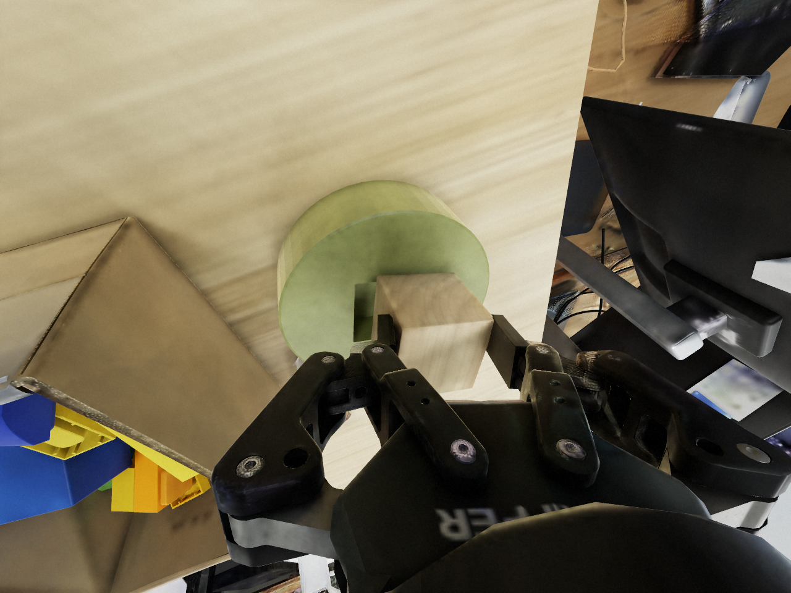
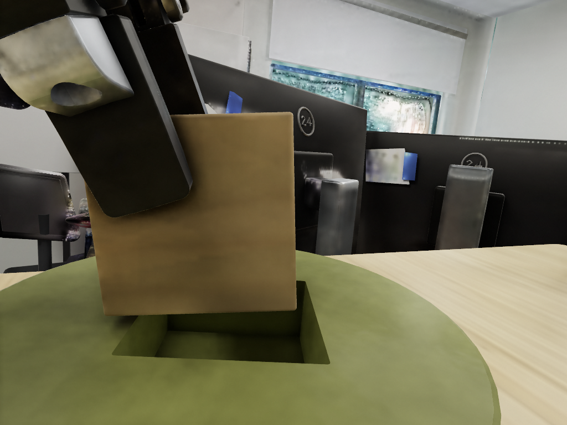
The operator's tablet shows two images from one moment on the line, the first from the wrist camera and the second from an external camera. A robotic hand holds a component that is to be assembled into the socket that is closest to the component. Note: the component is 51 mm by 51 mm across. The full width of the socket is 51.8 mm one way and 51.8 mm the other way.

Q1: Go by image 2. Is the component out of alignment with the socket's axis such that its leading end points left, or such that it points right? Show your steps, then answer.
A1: Leading end at (216, 276)
50 mm back along its center line: (205, 122)
If it were straight, that would be at (224, 123)
The difference has a component of 19.0 px left
At about 3.34 px/mm, that's 19.0 / 3.34 = 5.7 mm
Its tail end leans asin(5.7 / 50) = 7° that way, so its leading end points right
Final answer: right
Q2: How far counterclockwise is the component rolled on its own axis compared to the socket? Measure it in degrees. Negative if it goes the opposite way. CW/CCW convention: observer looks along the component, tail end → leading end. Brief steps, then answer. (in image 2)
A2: Across its leading end, its midline runs from (140, 278) to (292, 274)
Matched to the socket, that would run from (139, 279) to (292, 272)
So it's rolled about 2° clockwise
Final answer: -2
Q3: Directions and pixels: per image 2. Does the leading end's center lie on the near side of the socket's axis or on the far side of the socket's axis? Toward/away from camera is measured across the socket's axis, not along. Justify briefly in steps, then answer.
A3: Image 2: leading end at (216, 276), socket at (232, 308)
Image 1: leading end at (411, 307), socket at (392, 310)
Let g be the gap along the axis, d the offset away from image 2's camera, and s the offset to the right in image 2
s ≈ -5.6 mm
In image 2 it looks 10.3 mm out along the axis: 0.89 g + 0.45 d + 0.01 s = 10.3
In image 1 it looks 12.5 mm across the axis (right is positive): 0.96 d - 0.29 s = 12.5
Solving: g = 5.9 mm, d = 11.3 mm
Final answer: far side
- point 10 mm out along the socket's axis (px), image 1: (396, 321)
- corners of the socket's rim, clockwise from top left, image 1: (354, 284), (434, 276), (421, 332), (353, 342)
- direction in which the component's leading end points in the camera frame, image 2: [0.02, 0.98, 0.22]
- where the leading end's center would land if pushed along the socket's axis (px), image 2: (215, 292)
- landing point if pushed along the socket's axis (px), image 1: (408, 301)
